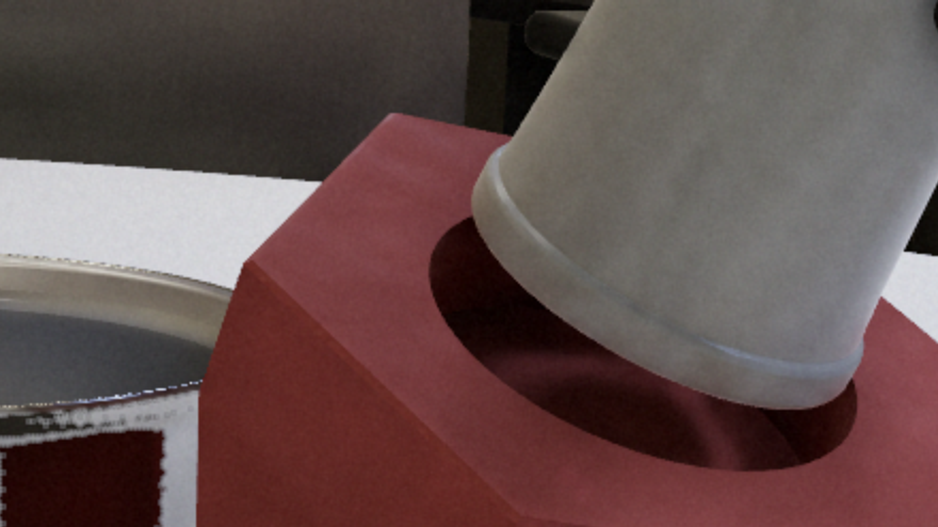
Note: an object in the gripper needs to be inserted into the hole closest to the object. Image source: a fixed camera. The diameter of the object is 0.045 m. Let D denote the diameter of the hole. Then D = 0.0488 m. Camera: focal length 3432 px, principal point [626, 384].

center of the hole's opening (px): [645, 332]
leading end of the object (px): [656, 293]
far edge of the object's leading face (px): [680, 228]
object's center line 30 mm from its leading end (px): [785, 54]
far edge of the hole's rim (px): [684, 238]
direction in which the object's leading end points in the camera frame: [-0.44, 0.81, 0.37]
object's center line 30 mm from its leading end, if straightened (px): [755, 54]
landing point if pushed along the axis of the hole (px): [642, 326]

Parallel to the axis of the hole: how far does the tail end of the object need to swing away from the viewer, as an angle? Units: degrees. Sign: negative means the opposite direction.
-7

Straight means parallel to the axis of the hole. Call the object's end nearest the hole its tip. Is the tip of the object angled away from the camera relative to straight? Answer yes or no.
no

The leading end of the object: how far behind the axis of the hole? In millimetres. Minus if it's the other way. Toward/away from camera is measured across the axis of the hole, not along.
1.0

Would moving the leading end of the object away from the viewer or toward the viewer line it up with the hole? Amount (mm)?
toward, 1.0 mm

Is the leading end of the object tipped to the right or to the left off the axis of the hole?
left

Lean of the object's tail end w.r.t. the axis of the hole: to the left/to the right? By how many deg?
right, 6 deg
